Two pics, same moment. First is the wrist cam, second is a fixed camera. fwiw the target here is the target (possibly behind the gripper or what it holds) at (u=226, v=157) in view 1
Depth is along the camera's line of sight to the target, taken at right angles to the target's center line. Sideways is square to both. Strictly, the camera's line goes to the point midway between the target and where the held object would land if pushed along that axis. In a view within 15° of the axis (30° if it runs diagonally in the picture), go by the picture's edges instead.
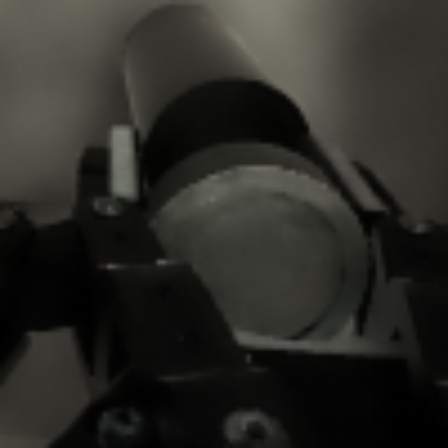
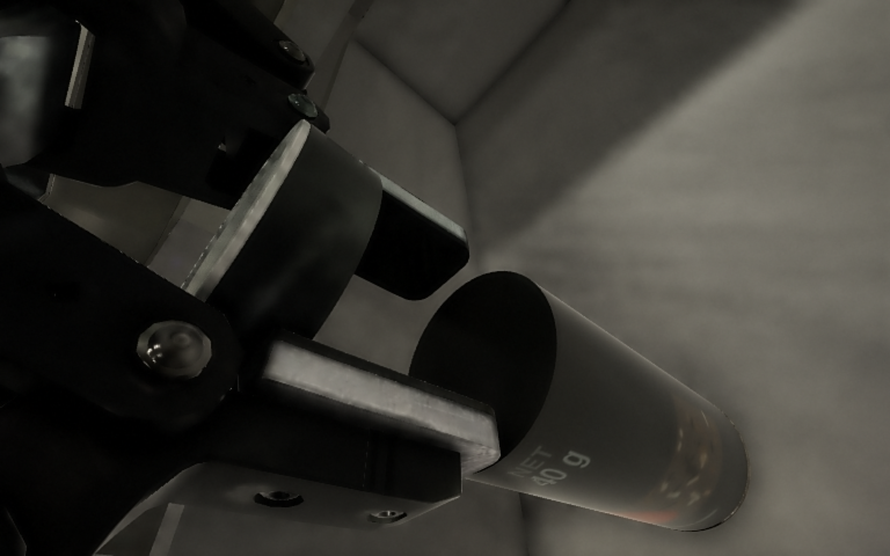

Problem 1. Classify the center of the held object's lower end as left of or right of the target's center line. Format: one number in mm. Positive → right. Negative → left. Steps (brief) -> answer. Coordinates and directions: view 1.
Leading end at (239, 239), target at (226, 157)
Gap along the axis ≈ 35.0 mm
Pushed straight on, it lands at (210, 164)
Its miss has a component of 18.3 px left
Scale that way ≈ 4.18 px/mm
Offset = 18.3 / 4.18 = 4.4 mm
So: -4.4
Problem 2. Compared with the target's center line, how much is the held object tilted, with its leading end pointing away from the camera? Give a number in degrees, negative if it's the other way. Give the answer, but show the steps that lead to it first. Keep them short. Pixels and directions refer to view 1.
If it were straight, the held object would be seen about 33° from end-on
It's seen about 29° from end-on
Its rear end leans 33 - 29 = 4° closer to the camera, so its leading end points farther from the camera
So: 4
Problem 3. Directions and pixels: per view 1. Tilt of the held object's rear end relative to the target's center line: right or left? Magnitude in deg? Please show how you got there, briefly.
Leading end at (239, 239)
10 mm back along its center line: (249, 265)
If it were straight, that would be at (250, 268)
The difference has a component of 0.7 px left
At about 5.55 px/mm, that's 0.7 / 5.55 = 0.1 mm
Its rear end leans asin(0.1 / 10) = 1° that way, so its leading end points right
So: 1 degree left
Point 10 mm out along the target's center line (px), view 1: (235, 175)
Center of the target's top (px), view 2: (468, 362)
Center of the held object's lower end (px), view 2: (302, 276)
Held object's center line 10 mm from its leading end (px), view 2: (242, 243)
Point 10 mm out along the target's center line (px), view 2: (430, 344)
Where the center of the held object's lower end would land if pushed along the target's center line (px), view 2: (459, 351)
